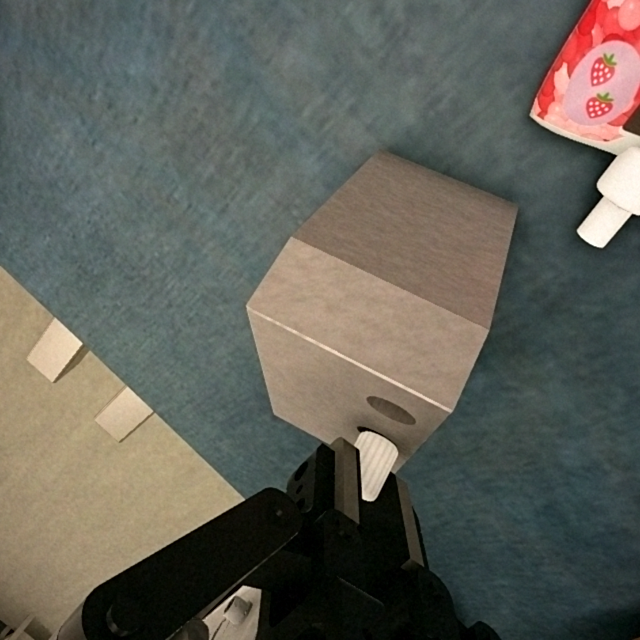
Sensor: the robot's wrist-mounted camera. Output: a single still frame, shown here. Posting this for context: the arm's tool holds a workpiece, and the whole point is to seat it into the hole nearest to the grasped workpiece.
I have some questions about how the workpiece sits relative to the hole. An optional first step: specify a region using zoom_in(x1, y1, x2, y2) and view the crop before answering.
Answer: zoom_in(340, 390, 440, 490)
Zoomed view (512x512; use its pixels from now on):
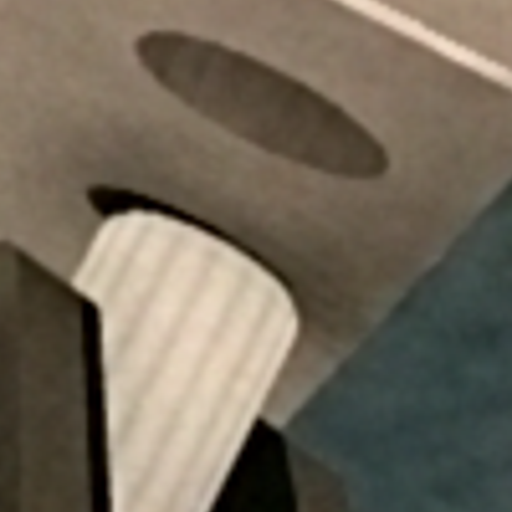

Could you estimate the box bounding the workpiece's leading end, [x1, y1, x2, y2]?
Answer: [113, 201, 304, 318]

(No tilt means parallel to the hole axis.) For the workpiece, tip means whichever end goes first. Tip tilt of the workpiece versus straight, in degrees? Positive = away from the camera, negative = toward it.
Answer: +2°

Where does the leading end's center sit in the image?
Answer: [207, 260]

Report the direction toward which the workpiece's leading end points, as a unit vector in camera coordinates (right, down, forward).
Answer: [0.49, -0.78, 0.39]

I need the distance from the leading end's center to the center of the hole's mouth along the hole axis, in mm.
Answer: 0.4

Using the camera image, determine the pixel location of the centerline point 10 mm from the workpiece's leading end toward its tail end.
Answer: [136, 400]

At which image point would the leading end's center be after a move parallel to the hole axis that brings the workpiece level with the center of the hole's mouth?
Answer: [210, 254]

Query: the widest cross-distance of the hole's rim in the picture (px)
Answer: 232

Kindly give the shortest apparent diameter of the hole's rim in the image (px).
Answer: 53

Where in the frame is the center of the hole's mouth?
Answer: [188, 245]

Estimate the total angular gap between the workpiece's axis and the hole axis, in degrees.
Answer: 2
